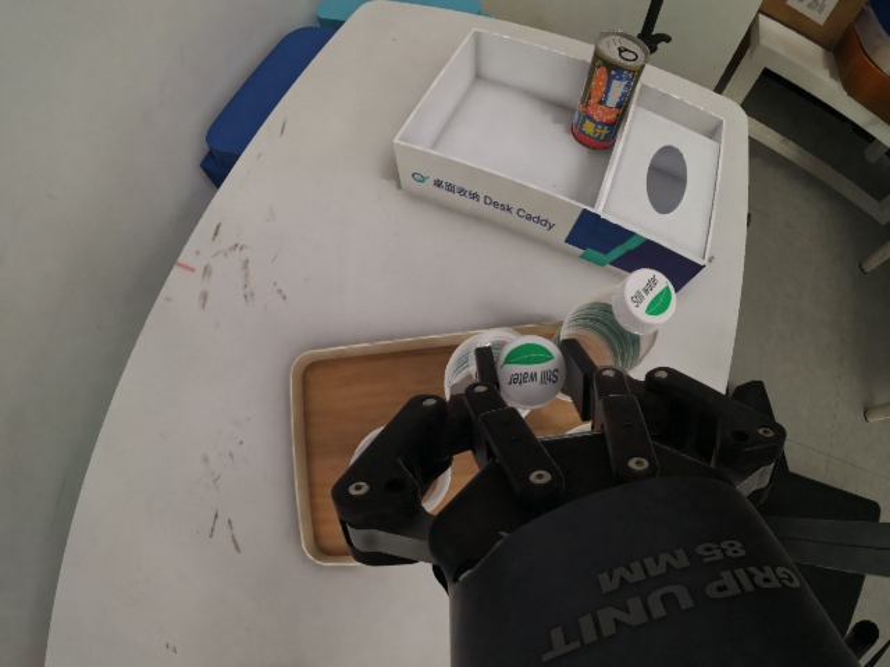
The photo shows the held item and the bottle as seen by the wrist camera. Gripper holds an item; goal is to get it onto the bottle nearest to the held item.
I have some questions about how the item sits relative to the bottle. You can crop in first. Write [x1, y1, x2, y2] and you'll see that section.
[430, 300, 590, 460]
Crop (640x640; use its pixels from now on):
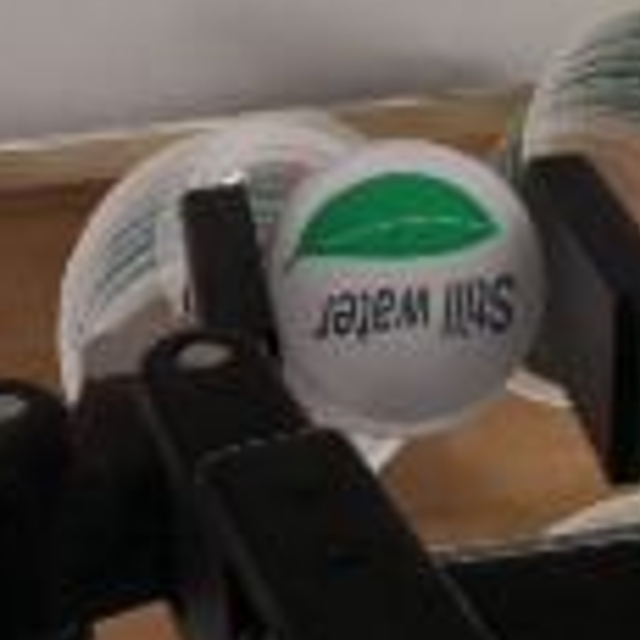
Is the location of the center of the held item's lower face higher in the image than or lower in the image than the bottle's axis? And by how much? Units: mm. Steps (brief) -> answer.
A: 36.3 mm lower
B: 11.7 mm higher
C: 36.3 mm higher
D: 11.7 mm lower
Leading end at [390, 300], bottle at [292, 210]
Gap along the axis ≈ 2.9 mm
Pushed straight on, it lands at [386, 305]
Its miss has a component of 96.7 px down in the image
Scale that way ≈ 8.26 px/mm
Offset = 96.7 / 8.26 = 11.7 mm
=> D
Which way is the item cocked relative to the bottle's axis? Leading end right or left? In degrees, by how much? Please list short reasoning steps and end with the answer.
Leading end at [390, 300]
10 mm back along its center line: [400, 286]
If it were straight, that would be at [403, 282]
The difference has a component of 2.9 px left
At about 8.87 px/mm, that's 2.9 / 8.87 = 0.3 mm
Its back end leans asin(0.3 / 10) = 2° that way, so its leading end points right
=> 2° right
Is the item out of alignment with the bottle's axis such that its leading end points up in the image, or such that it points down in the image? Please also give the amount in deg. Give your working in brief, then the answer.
Leading end at [390, 300]
10 mm back along its center line: [400, 286]
If it were straight, that would be at [403, 282]
The difference has a component of 3.6 px down in the image
At about 8.83 px/mm, that's 3.6 / 8.83 = 0.4 mm
Its back end leans asin(0.4 / 10) = 2° that way, so its leading end points up in the image
=> 2° up
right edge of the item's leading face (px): [527, 297]
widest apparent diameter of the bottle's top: 214 px
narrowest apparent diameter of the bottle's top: 205 px
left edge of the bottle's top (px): [184, 211]
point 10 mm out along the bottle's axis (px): [300, 188]
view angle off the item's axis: 11°
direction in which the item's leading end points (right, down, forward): [0.06, 0.25, 0.97]
